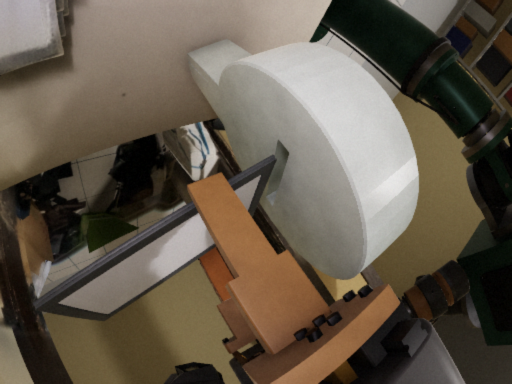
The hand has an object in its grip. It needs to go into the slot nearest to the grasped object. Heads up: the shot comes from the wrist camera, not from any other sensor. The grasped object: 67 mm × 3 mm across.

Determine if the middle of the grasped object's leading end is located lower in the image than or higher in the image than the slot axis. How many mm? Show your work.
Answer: Leading end at x=259, y=195, slot at x=274, y=180
Gap along the axis ≈ 11.4 mm
Pushed straight in, it lands at x=276, y=185
Its miss has a component of 4.8 px toward the bottom of the picture
Scale that way ≈ 1.79 px/mm
Offset = 4.8 / 1.79 = 2.7 mm
=> Lower, 2.7 mm

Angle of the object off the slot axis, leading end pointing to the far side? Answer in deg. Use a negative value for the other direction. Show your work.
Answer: If it were straight, the object would be seen about 77° from end-on
It's seen about 61° from end-on
Its tail end leans 77 - 61 = 16° to the near side, so its leading end points to the far side
=> 16

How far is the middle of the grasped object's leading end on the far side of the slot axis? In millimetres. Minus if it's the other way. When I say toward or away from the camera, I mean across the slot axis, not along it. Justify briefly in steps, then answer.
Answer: Leading end at x=259, y=195, slot at x=274, y=180
Gap along the axis ≈ 11.4 mm
Pushed straight in, it lands at x=276, y=185
Its miss has a component of 0.8 px to the far side
Scale that way ≈ 0.55 px/mm
Offset = 0.8 / 0.55 = 1.5 mm
=> 1.5

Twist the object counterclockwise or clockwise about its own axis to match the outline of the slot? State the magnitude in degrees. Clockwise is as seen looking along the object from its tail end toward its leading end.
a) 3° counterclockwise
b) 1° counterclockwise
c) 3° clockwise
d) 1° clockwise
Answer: c

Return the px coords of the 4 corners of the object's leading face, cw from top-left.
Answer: x=273, y=154, x=277, y=158, x=250, y=222, x=247, y=218

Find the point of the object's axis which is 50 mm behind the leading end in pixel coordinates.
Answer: x=182, y=246

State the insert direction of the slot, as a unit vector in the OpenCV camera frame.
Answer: [0.84, -0.49, 0.22]

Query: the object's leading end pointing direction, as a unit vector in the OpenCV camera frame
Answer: [0.74, -0.48, 0.48]

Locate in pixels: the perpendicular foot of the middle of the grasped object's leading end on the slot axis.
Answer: x=257, y=190

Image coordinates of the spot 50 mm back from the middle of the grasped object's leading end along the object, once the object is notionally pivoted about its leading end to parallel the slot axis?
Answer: x=180, y=241
